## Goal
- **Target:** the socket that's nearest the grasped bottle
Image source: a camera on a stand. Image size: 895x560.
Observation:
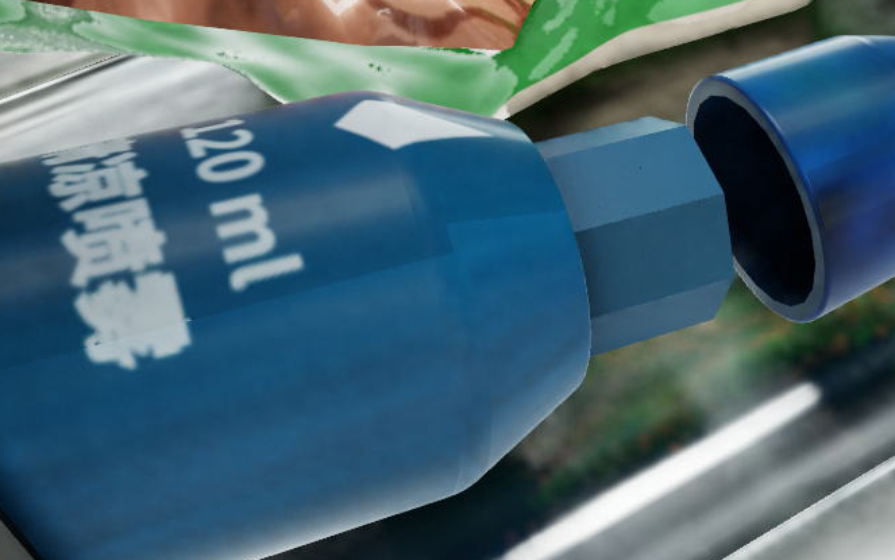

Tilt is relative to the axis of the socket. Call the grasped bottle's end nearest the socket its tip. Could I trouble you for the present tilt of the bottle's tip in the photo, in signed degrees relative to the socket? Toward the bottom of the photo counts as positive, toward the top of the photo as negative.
+7°
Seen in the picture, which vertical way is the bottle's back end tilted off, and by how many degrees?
Up, 7°
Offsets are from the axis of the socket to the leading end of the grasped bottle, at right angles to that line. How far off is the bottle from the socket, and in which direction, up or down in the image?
1.5 mm up
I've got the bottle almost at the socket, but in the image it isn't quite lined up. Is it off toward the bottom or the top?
top
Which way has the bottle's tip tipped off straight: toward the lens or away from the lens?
Away from the lens, by 5°.
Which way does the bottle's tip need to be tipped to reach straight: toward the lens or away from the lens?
Toward the lens, by 5°.
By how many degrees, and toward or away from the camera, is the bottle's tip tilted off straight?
5 degrees, away from the camera.
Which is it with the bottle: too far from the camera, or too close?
Too far from the camera, 2.1 mm.
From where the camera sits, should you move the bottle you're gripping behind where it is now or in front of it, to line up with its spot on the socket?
In front
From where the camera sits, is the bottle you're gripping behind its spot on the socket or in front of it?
Behind
